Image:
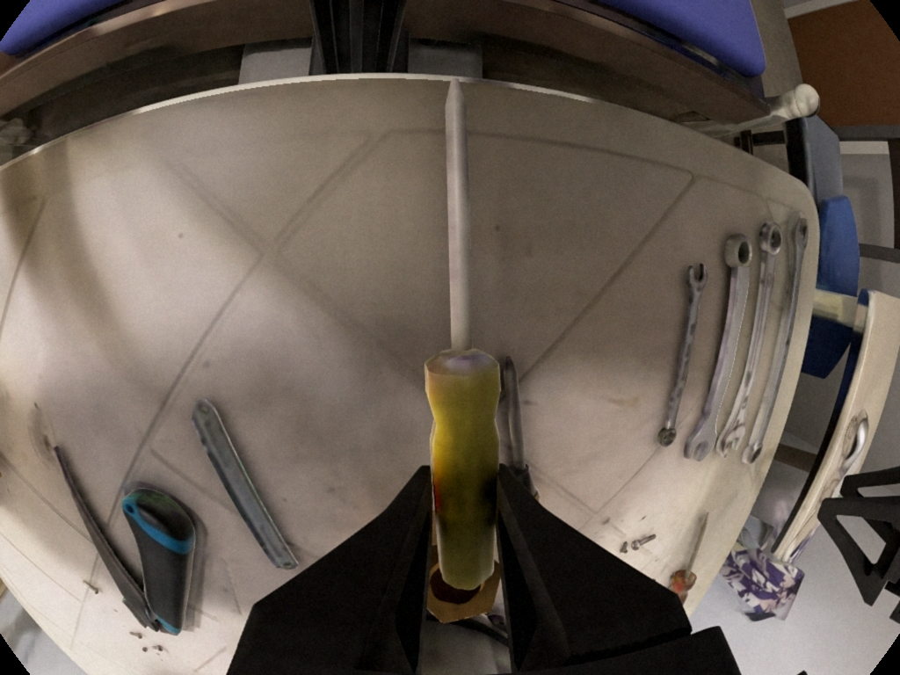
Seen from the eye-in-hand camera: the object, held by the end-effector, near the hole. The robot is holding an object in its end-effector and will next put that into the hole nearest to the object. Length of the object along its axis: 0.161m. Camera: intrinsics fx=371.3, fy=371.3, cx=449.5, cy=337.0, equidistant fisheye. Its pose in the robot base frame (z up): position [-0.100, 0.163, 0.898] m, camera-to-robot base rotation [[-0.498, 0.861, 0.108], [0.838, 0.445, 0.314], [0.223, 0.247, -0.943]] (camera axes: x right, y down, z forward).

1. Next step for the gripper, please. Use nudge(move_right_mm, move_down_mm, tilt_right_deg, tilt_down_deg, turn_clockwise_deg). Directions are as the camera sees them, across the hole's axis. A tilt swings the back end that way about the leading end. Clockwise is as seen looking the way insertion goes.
nudge(-3.7, 0.1, 3, 31, 0)

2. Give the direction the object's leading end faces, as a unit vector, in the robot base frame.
[0.84, 0.54, 0.00]

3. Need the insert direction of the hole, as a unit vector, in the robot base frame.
[0.69, 0.52, -0.51]

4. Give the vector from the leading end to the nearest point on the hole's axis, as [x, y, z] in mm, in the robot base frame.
[1.8, -3.1, -0.7]

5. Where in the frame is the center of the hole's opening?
[456, 579]

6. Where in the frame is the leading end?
[466, 578]

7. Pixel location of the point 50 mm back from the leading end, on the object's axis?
[466, 476]

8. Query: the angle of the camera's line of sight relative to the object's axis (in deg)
38.0°

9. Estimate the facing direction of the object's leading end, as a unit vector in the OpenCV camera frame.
[0.03, 0.97, 0.26]

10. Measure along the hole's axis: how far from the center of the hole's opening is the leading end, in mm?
Unclear when looking along the axis: about 0 to 15 mm. A side view would settle it.

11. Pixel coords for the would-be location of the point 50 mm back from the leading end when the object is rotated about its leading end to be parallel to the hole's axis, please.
[479, 554]

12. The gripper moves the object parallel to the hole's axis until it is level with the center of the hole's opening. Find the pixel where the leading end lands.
[466, 578]

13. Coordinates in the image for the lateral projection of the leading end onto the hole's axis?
[457, 578]

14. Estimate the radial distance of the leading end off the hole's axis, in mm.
3.7 mm
